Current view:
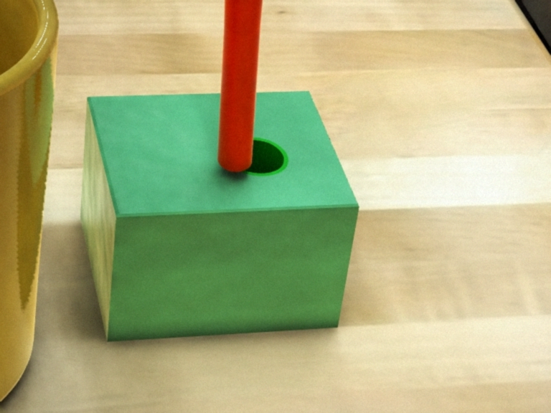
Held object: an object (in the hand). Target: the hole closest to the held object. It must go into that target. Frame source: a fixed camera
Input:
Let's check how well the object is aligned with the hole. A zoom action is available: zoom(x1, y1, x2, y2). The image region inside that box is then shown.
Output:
zoom(130, 20, 330, 220)
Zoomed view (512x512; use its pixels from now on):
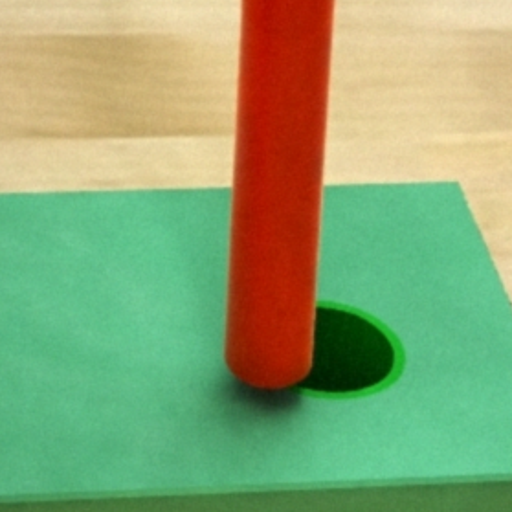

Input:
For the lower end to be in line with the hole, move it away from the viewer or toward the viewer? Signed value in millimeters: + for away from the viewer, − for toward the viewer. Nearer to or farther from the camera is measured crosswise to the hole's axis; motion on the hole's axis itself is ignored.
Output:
7.7

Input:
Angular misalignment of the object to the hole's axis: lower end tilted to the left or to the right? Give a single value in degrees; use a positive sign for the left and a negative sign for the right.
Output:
-3

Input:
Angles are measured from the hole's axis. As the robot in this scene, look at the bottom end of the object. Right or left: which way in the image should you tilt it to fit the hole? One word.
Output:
left

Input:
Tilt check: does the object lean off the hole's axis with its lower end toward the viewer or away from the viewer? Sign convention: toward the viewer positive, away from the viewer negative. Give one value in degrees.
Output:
-6

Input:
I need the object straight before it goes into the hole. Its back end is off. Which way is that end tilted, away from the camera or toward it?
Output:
Toward the camera.

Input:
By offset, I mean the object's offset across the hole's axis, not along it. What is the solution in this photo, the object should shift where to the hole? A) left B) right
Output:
B

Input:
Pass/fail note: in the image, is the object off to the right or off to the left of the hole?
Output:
Off to the left
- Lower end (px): (267, 357)
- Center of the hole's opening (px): (323, 348)
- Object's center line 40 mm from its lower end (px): (285, 46)
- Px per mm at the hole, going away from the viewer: 5.4
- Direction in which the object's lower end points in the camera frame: [-0.06, 0.74, 0.67]
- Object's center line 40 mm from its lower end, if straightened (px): (308, 23)
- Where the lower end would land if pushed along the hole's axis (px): (264, 383)
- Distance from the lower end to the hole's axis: 9.6 mm
